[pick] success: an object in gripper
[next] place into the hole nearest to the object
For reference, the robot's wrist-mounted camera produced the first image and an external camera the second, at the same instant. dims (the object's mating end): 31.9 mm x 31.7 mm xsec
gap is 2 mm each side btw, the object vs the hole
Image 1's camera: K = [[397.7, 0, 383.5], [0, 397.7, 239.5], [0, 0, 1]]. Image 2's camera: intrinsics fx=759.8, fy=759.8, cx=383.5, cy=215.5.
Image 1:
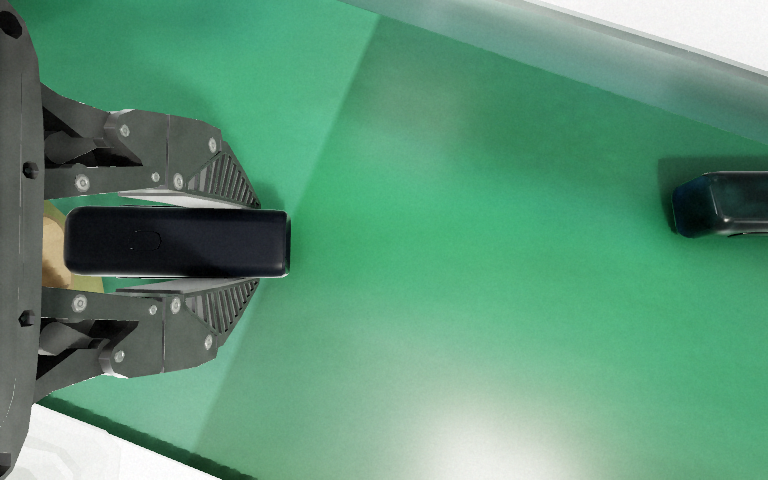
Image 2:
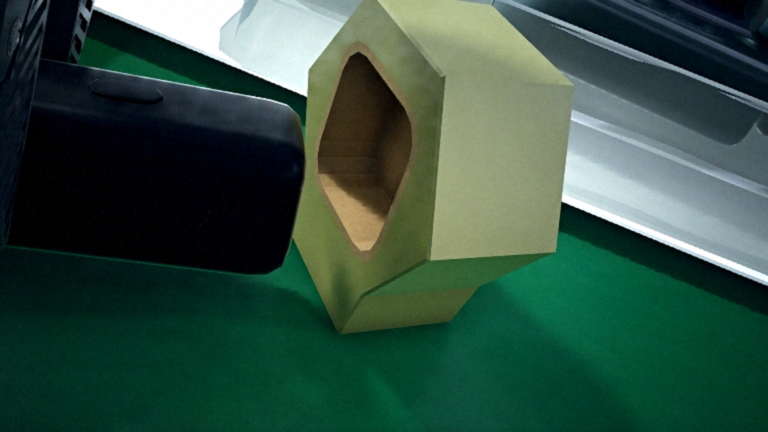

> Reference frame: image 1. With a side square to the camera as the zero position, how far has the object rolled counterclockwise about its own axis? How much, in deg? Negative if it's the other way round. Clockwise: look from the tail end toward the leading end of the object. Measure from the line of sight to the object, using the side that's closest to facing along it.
-2
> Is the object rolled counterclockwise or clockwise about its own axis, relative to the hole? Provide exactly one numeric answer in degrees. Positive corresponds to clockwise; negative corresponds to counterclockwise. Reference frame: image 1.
-9
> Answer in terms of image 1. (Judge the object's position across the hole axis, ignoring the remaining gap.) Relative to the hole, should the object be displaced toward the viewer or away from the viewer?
Toward the viewer
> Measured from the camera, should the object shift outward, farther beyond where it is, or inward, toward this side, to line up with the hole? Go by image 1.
Inward
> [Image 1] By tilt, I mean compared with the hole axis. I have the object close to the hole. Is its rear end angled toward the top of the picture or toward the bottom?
Bottom
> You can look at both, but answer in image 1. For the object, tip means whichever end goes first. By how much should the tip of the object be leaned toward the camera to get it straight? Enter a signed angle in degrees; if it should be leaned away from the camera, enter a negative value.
5°
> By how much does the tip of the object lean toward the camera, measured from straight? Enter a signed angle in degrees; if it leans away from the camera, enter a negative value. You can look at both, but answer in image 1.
-5°
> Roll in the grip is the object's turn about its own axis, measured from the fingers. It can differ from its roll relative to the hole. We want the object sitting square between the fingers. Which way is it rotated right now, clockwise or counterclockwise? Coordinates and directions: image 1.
Right now it's rotated clockwise, by 3°.
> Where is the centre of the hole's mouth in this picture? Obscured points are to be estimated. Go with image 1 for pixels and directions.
[37, 249]
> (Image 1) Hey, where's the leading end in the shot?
[83, 241]
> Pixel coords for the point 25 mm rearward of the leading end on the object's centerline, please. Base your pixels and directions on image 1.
[138, 242]
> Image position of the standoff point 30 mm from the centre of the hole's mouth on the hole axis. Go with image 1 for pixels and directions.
[105, 230]
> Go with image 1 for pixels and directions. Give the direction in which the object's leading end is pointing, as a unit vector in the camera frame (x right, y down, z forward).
[-1.00, -0.02, -0.06]
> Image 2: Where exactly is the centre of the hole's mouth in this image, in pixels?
[359, 151]
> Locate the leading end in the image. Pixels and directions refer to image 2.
[294, 191]
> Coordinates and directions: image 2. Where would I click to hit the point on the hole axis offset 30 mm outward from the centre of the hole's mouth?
[227, 149]
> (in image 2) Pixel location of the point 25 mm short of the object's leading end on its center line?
[176, 173]
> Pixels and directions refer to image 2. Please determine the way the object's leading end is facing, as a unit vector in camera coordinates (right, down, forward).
[0.96, 0.14, 0.25]
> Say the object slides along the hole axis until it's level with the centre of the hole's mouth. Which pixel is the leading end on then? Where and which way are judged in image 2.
[350, 190]
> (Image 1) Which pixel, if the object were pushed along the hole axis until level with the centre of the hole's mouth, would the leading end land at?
[53, 249]
